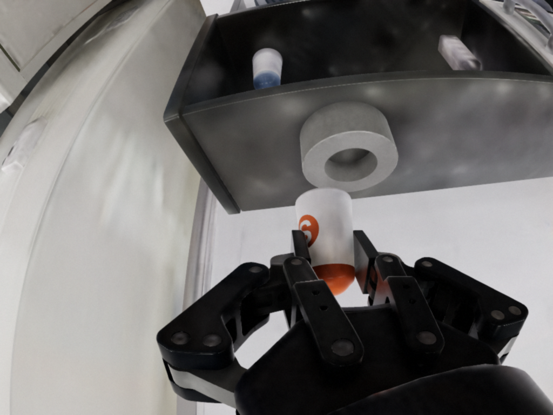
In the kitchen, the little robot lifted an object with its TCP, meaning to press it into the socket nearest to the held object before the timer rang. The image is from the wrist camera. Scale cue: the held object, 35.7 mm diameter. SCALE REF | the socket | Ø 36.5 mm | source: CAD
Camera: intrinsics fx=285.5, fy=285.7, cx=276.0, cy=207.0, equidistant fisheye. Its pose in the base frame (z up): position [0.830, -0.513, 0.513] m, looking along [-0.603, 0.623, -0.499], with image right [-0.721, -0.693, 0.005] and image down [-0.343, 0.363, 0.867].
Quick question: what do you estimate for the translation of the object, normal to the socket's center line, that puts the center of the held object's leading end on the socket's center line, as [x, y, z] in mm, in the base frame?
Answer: [-10.5, -18.7, 0.0]

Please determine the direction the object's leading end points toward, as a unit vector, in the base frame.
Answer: [0.02, -0.01, -1.00]

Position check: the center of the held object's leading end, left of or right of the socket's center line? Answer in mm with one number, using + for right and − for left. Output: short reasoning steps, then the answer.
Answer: Leading end at (323, 201), socket at (351, 166)
Gap along the axis ≈ 23.6 mm
Pushed straight in, it lands at (319, 171)
Its miss has a component of 31.6 px left
Scale that way ≈ 1.47 px/mm
Offset = 31.6 / 1.47 = 21.5 mm
So: -21.5

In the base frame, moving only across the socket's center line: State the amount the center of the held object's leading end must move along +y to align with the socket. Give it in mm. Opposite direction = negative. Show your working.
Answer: Move right ≈ 21.4 mm, along [-0.52, -0.86, 0.00]
Move farther from the camera ≈ -0.7 mm, along [-0.86, 0.52, 0.00]
y: 21.4 × -0.86 + -0.7 × 0.52 = -18.8 mm
So: -18.8

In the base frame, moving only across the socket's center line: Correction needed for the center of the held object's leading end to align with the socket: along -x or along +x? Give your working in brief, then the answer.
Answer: Move right ≈ 21.4 mm, along [-0.52, -0.86, 0.00]
Move farther from the camera ≈ -0.7 mm, along [-0.86, 0.52, 0.00]
x: 21.4 × -0.52 + -0.7 × -0.86 = -10.5 mm
So: -x
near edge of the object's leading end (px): (319, 186)
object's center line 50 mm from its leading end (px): (329, 278)
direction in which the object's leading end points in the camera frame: [-0.01, -0.88, 0.48]
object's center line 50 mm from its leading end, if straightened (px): (329, 278)
